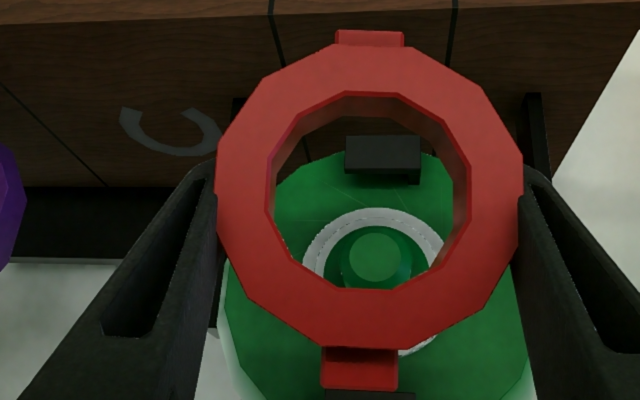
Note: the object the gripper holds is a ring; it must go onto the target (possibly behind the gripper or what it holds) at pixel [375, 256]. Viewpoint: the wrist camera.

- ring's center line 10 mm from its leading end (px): (366, 192)
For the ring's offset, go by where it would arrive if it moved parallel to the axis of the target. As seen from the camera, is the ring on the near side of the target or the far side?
far
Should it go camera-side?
Yes.
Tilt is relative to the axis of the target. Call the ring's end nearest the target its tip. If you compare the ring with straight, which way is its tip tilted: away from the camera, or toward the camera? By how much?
Away from the camera, 14 degrees
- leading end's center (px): (363, 201)
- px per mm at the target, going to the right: 3.7
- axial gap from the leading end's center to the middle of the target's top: 31.4 mm
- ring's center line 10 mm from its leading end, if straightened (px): (361, 182)
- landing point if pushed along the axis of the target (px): (368, 248)
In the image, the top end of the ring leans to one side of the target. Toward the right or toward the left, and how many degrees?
Toward the right, 5°
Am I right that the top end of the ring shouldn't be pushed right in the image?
Yes
